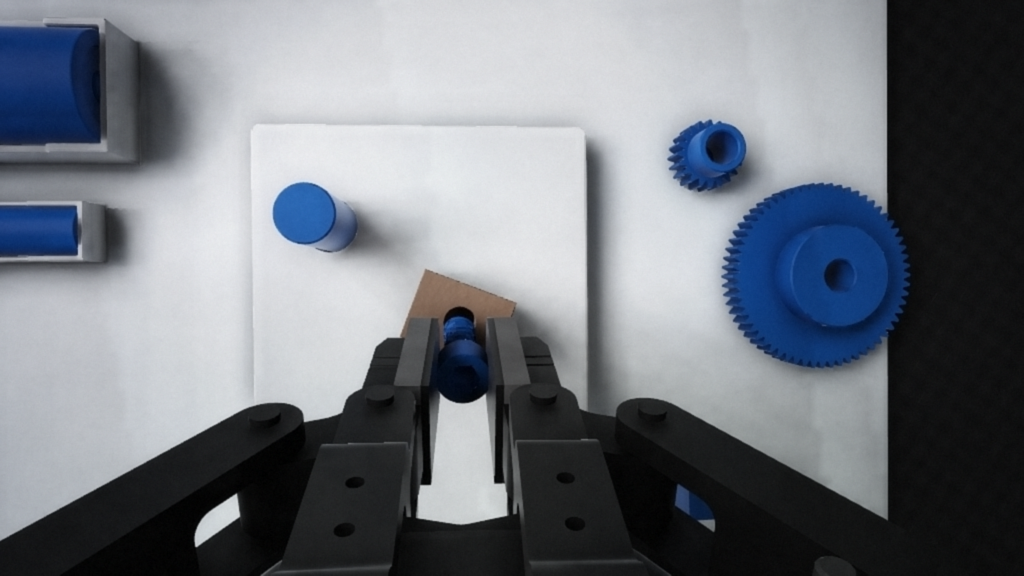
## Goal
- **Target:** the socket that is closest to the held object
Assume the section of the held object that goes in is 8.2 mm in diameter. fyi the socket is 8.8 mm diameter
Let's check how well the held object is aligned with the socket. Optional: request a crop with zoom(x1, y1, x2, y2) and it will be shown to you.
zoom(400, 300, 500, 400)
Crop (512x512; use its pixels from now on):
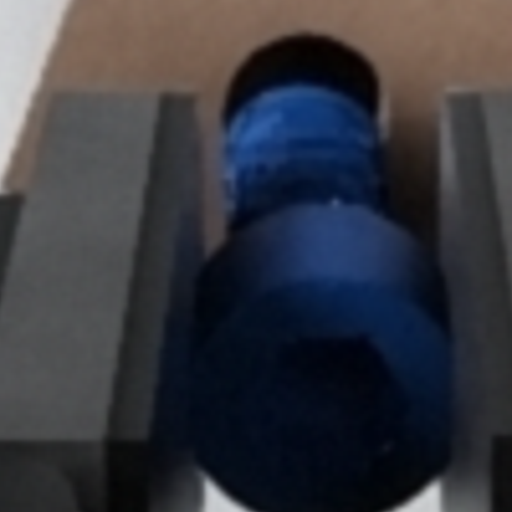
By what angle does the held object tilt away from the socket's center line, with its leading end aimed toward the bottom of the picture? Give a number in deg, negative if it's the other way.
-19.2
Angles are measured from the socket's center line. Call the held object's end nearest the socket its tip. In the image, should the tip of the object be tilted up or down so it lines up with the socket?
down
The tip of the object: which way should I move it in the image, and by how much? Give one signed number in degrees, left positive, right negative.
-1.7°
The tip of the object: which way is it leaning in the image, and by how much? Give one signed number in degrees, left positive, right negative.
1.7°
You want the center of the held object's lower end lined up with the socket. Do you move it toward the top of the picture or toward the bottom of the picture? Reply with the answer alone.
up
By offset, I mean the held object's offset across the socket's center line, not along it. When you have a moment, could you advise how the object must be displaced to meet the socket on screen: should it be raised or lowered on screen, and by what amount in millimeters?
Raised, 1.7 mm
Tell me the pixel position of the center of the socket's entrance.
(306, 116)
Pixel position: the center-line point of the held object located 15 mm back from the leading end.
(314, 278)
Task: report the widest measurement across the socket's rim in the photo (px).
168
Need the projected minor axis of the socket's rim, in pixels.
164
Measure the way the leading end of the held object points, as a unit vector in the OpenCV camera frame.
[-0.11, -0.34, 0.93]
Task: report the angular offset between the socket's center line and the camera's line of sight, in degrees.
3.7
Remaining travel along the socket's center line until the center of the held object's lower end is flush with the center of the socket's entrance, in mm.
Unclear when looking along the axis: about 0 to 17 mm. A look from the side would help.
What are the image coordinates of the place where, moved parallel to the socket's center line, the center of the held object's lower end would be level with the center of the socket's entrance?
(302, 147)
